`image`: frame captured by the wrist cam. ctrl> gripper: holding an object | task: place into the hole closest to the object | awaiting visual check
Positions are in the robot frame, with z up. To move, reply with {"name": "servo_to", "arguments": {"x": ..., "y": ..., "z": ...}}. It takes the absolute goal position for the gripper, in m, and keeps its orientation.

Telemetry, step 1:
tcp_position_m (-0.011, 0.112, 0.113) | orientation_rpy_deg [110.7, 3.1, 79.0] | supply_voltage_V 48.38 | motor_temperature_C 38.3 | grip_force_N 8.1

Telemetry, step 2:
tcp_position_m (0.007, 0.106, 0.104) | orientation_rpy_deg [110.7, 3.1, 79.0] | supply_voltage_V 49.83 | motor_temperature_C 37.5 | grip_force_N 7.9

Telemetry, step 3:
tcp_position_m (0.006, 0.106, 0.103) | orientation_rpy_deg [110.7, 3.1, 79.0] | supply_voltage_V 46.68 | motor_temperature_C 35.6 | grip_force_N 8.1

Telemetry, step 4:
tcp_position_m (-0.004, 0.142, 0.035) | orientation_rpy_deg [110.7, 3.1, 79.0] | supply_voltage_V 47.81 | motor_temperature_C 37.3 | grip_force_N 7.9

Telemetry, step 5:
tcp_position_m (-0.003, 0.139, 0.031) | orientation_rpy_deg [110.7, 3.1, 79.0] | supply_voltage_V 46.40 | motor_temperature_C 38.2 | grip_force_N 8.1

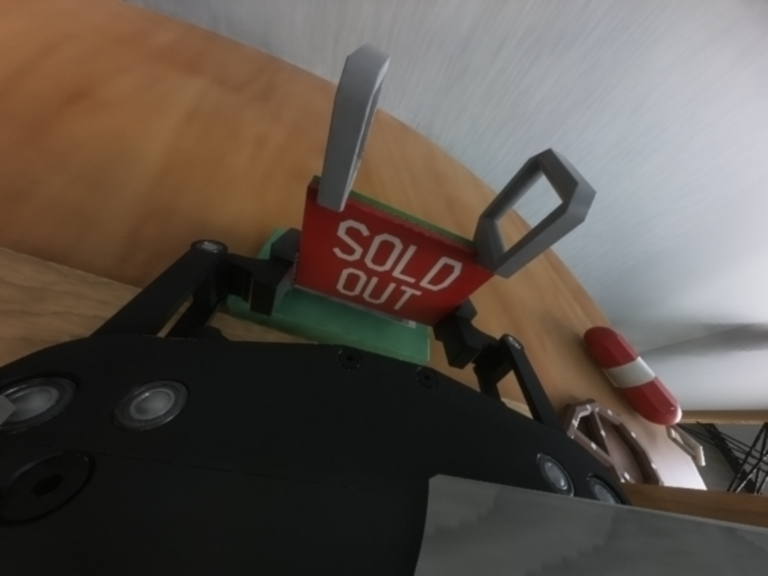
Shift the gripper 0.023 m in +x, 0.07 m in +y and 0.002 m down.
{"name": "servo_to", "arguments": {"x": 0.020, "y": 0.209, "z": 0.029}}

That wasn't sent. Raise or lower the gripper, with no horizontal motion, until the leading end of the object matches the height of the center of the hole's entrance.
{"name": "servo_to", "arguments": {"x": -0.003, "y": 0.139, "z": 0.023}}

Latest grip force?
8.1 N

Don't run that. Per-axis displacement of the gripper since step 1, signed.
(0.008, 0.027, -0.082)
